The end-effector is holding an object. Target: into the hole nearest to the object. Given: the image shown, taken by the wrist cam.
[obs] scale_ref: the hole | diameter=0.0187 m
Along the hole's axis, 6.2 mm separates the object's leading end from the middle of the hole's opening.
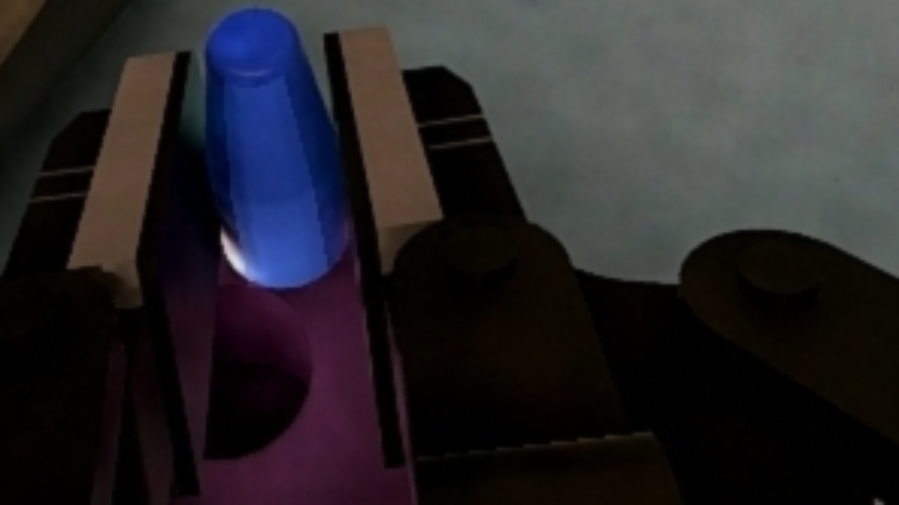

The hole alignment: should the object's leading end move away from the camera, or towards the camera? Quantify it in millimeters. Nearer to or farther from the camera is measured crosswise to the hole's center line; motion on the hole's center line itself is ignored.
Towards, 10.3 mm

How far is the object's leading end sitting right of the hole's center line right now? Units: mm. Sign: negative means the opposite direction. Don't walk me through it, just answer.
9.9

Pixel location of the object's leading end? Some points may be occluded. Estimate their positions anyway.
(286, 228)

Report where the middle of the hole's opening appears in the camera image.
(226, 367)

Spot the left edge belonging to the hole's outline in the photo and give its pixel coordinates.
(140, 394)

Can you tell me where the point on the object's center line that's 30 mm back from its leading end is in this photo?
(255, 62)

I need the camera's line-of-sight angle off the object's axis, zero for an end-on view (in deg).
31°

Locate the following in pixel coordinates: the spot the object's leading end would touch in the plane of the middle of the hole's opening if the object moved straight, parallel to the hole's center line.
(291, 256)
